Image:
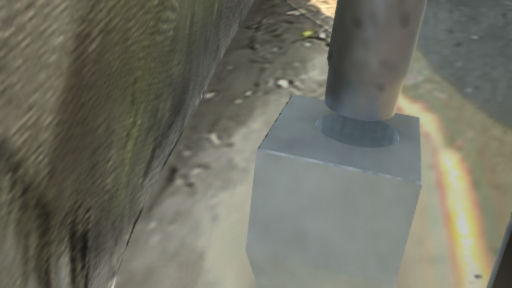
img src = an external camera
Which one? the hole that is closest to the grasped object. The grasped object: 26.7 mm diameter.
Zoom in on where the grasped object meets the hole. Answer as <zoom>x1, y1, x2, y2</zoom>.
<zoom>260, 0, 470, 210</zoom>
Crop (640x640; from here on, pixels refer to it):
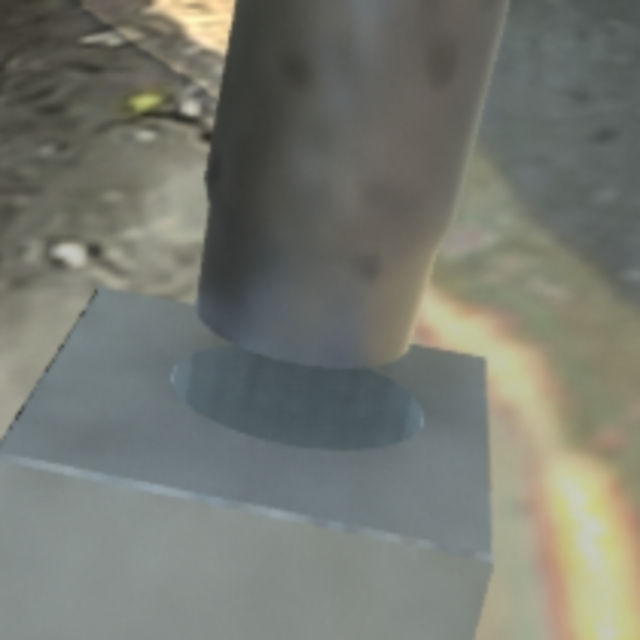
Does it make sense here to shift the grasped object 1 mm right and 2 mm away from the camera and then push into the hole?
No. That move goes the wrong way. Shift the grasped object 1 mm right and 2 mm toward the camera. Then guide it straight in.
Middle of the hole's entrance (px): (296, 394)
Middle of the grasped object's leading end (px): (302, 323)
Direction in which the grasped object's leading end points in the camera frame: [-0.11, 0.89, 0.45]
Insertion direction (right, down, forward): [-0.10, 0.90, 0.43]
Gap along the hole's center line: 8 mm
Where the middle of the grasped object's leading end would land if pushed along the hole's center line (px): (289, 386)
